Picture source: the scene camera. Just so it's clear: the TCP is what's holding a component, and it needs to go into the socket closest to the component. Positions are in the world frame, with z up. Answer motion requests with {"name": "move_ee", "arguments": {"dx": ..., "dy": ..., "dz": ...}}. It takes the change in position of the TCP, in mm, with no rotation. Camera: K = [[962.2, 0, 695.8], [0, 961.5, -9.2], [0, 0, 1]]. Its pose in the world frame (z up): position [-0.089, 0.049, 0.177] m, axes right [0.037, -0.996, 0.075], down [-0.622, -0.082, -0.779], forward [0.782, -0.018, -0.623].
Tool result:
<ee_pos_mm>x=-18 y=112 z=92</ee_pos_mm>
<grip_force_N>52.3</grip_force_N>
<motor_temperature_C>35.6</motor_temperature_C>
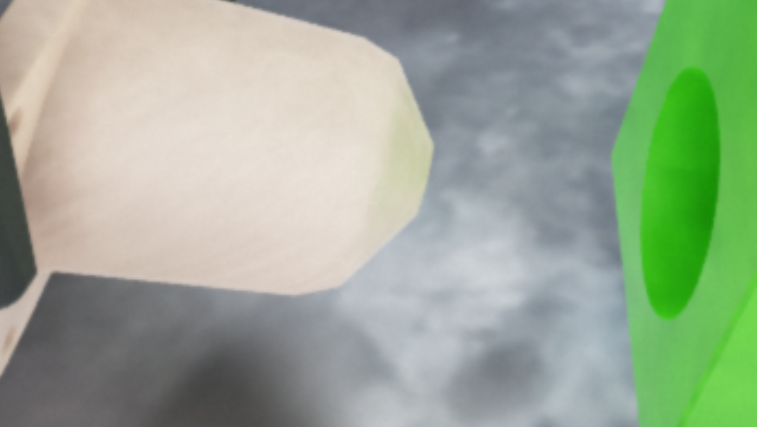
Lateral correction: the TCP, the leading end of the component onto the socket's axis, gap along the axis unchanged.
{"name": "move_ee", "arguments": {"dx": 1, "dy": -1, "dz": 3}}
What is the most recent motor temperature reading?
35.6 C
